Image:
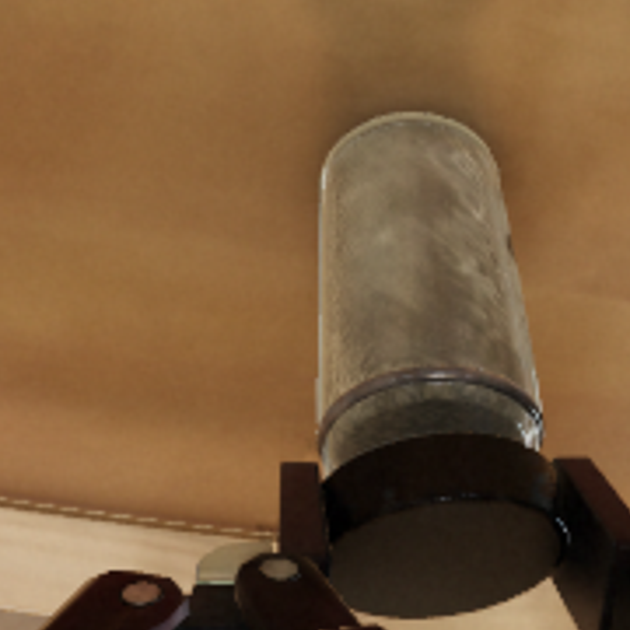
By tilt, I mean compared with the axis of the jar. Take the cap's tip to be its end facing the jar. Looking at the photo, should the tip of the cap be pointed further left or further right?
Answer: It should be pointed further right.

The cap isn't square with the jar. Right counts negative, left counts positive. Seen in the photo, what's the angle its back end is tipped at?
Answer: -4°

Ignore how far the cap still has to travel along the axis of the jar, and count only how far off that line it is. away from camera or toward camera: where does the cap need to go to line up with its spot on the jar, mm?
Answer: away from camera, 3 mm
